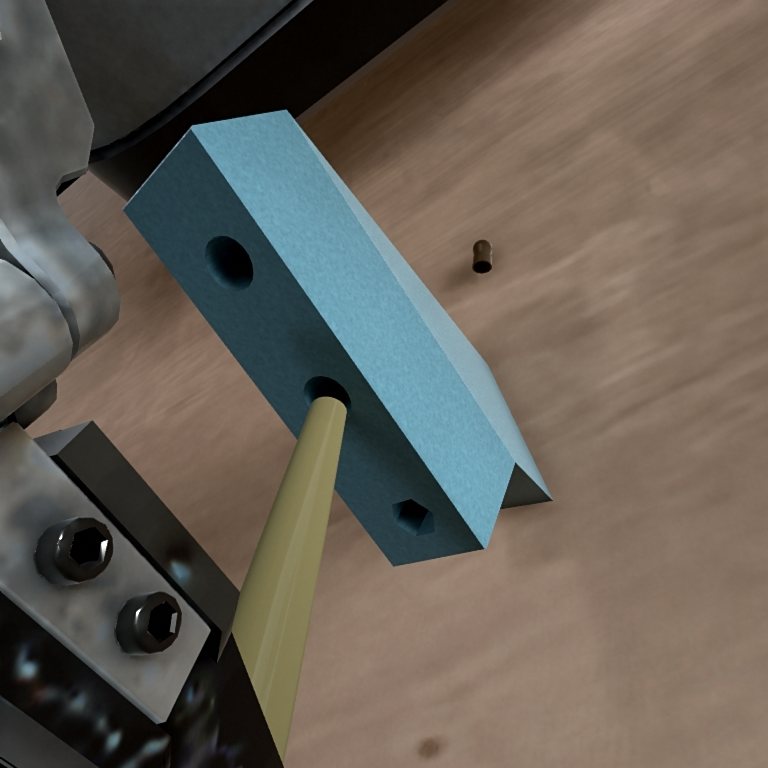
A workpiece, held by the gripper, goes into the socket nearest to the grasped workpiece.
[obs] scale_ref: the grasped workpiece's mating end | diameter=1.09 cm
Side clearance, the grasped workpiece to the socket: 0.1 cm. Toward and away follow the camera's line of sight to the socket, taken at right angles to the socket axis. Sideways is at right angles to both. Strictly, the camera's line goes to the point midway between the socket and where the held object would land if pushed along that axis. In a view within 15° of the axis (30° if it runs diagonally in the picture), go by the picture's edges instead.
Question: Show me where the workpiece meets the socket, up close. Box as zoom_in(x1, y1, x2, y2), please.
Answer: zoom_in(200, 330, 410, 540)
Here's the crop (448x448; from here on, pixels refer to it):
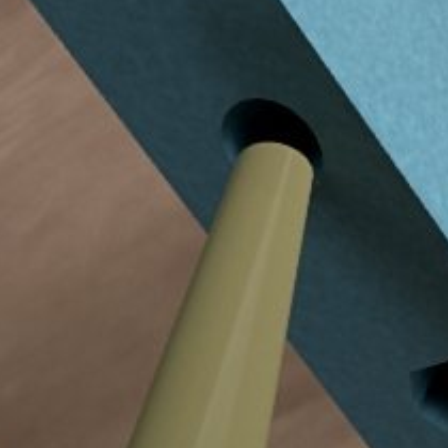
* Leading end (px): [275, 169]
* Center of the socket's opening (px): [271, 148]
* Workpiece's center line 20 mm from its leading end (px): [235, 314]
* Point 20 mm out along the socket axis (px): [175, 252]
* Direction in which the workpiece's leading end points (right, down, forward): [0.12, -0.68, 0.72]
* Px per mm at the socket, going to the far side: 6.4
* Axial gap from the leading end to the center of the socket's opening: 0.2 cm
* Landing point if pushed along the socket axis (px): [281, 162]
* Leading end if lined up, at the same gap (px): [264, 156]
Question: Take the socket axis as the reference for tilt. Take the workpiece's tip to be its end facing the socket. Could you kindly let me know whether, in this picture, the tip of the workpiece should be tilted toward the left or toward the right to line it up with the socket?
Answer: The tip should be tilted toward the right.
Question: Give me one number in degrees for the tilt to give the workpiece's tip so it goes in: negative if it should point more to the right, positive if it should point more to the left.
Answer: -19°
